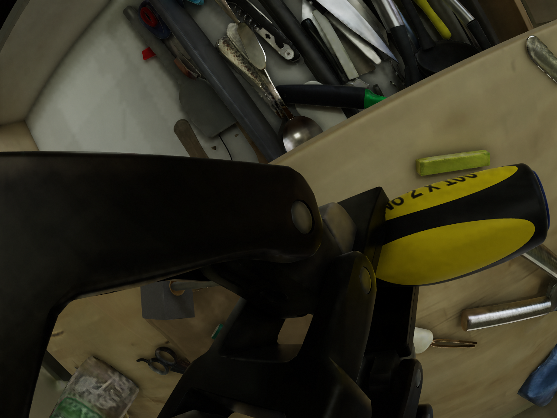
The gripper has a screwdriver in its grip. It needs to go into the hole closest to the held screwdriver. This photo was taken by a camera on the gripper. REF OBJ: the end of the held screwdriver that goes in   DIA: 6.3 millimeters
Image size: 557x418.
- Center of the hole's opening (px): [177, 286]
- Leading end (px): [171, 286]
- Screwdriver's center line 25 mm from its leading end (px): [188, 284]
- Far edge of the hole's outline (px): [184, 285]
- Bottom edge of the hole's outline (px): [178, 294]
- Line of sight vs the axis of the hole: 34 deg
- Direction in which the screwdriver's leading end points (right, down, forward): [-0.73, 0.28, 0.62]
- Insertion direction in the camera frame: [-0.80, 0.26, 0.54]
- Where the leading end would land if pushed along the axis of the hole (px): [169, 287]
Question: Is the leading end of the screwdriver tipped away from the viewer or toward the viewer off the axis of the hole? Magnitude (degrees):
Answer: Away, 6 deg
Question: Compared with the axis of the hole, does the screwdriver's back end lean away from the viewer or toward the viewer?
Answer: Toward
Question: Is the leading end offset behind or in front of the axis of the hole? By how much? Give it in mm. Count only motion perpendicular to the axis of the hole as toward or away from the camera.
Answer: In front, 6.5 mm
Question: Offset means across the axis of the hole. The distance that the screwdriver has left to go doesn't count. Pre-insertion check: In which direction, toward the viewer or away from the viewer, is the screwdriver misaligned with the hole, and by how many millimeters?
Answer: Toward the viewer, 6.5 mm
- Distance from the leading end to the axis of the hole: 6.5 mm
